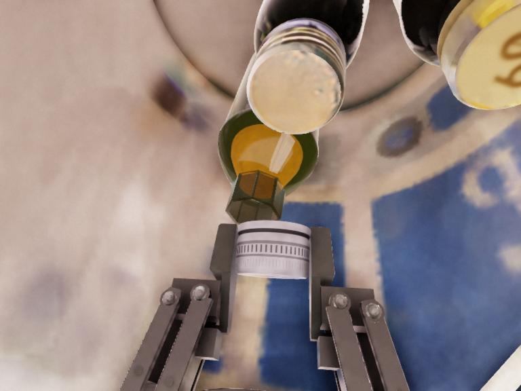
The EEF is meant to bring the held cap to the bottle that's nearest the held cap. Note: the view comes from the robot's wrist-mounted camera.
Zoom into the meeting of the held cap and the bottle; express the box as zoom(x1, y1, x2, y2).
zoom(190, 130, 350, 290)
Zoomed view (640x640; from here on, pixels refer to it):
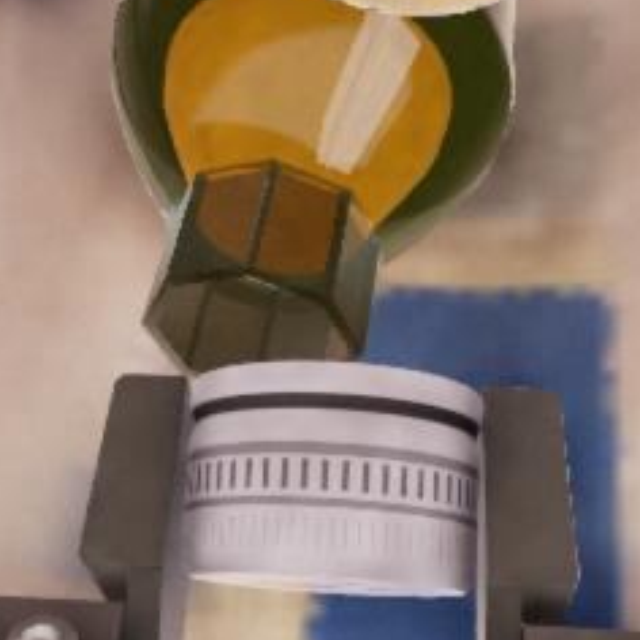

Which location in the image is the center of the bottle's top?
(251, 338)

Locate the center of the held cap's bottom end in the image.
(336, 396)

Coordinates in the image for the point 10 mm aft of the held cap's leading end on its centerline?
(331, 496)

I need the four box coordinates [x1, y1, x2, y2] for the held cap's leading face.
[193, 360, 481, 424]

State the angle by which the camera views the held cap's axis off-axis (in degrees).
78 degrees

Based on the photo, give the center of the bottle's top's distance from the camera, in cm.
12.3 cm

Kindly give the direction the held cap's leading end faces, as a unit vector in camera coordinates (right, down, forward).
[0.06, -0.95, 0.32]

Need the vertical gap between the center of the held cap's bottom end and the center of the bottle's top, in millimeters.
5.4 mm

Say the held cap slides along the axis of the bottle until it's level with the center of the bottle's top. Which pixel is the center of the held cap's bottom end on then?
(343, 352)

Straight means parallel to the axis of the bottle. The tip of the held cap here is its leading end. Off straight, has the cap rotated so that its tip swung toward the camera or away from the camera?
Toward the camera

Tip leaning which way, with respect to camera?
Toward the camera.

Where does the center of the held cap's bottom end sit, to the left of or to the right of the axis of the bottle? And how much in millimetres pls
Right, 9.7 mm

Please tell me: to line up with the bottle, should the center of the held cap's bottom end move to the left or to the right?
Left

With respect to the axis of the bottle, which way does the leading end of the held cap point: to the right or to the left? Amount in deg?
Left, 8 degrees

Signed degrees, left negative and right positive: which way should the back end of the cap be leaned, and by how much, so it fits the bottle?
-8°
